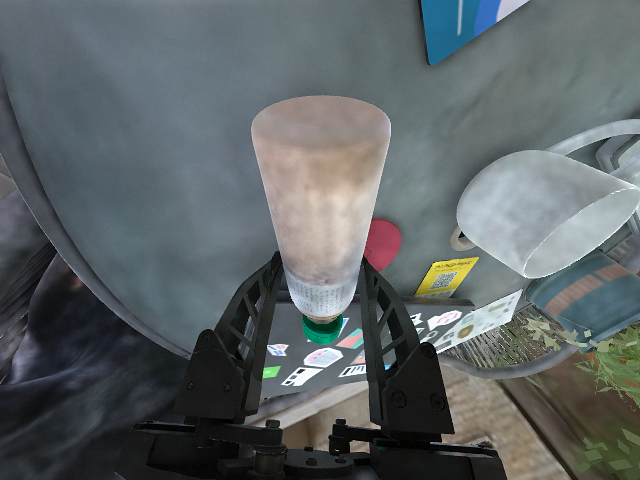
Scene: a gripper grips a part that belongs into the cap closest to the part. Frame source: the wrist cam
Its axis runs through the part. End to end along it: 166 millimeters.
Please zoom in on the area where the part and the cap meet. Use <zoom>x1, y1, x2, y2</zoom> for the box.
<zoom>210, 190, 420, 400</zoom>
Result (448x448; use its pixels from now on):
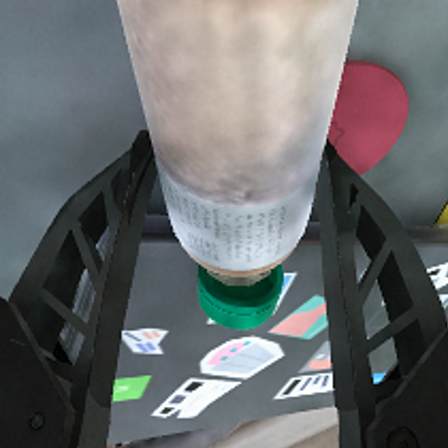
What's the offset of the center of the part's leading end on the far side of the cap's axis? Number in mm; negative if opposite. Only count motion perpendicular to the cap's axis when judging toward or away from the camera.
-4.9
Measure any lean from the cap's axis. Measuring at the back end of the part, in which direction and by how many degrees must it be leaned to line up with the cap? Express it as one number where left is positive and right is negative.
-4°
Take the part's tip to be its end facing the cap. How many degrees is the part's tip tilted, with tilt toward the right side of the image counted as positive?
4°
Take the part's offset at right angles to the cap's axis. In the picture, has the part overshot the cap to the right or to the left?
It has overshot to the left.
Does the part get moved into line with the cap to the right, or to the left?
right
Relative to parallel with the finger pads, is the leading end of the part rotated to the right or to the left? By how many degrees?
right, 1°
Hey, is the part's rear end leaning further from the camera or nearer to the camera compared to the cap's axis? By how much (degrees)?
nearer, 20°
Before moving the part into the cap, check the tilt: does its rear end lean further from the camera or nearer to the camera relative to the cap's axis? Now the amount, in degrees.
nearer, 20°
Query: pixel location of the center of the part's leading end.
x=239, y=247
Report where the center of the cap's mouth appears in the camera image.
x=241, y=270
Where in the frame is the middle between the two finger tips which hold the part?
x=238, y=115
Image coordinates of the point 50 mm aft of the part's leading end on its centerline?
x=238, y=188
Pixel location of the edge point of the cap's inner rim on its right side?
x=277, y=276
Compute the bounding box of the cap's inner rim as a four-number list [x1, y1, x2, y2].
[205, 242, 277, 300]
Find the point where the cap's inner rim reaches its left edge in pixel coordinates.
x=205, y=263
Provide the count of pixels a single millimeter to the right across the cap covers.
2.1
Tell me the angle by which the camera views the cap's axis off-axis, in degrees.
41°
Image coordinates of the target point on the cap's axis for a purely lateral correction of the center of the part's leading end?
x=246, y=240
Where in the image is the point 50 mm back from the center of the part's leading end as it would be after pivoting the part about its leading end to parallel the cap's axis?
x=252, y=155
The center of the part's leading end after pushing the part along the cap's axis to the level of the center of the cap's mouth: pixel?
x=234, y=277
